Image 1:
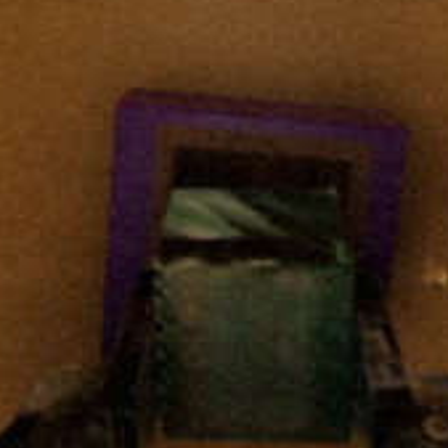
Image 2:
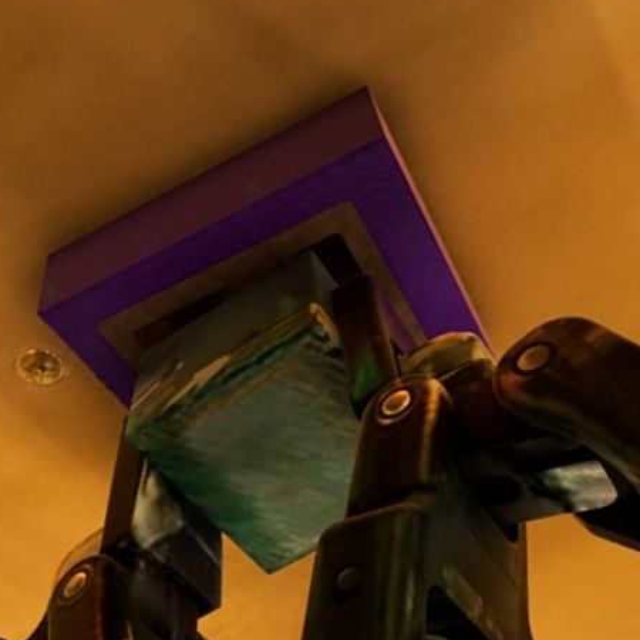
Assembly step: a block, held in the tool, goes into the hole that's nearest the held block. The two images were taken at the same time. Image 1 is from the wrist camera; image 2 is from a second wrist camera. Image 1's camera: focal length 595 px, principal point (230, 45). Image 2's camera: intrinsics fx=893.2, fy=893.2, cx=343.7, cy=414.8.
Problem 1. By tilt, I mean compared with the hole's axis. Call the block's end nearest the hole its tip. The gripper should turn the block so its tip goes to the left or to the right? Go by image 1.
So the tip goes to the left.

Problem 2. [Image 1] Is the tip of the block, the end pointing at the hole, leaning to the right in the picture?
Yes

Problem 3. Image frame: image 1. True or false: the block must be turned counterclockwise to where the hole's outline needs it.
False

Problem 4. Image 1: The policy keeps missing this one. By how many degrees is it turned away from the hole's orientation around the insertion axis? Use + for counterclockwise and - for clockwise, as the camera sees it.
6°

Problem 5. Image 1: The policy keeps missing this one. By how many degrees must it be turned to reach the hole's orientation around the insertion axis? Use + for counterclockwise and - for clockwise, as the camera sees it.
-6°

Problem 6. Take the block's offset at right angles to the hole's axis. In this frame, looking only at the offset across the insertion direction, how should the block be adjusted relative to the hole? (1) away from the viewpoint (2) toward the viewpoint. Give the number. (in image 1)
2

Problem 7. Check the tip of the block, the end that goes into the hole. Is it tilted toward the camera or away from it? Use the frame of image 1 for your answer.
Toward the camera

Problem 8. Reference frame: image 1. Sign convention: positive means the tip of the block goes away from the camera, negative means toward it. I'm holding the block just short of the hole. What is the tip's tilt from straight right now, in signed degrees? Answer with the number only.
-7
